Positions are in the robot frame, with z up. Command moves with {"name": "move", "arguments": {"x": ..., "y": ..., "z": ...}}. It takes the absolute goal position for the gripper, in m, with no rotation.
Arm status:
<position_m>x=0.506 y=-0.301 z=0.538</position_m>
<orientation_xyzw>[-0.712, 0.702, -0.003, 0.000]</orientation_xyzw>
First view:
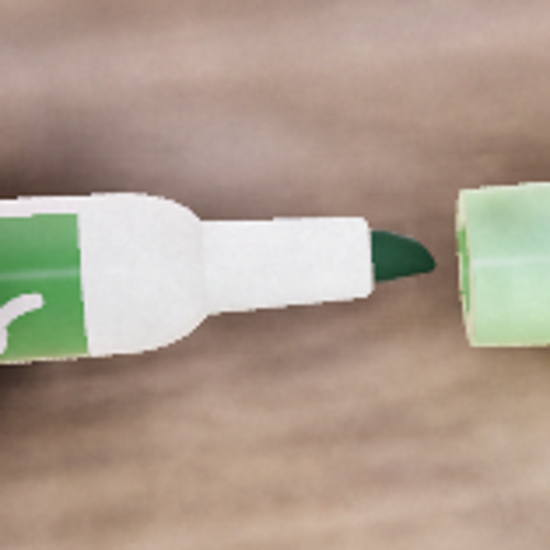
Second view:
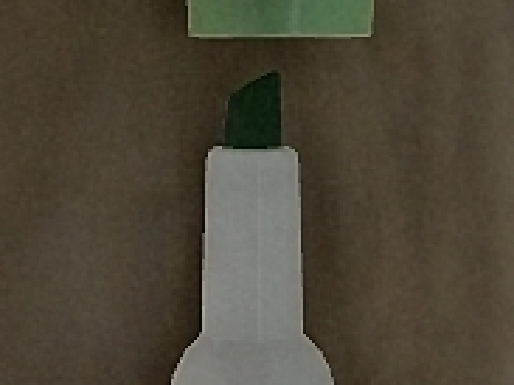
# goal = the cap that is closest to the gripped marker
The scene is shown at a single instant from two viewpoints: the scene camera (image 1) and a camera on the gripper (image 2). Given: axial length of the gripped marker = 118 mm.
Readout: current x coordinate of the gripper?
0.506 m

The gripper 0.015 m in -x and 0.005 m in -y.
{"name": "move", "arguments": {"x": 0.491, "y": -0.306, "z": 0.538}}
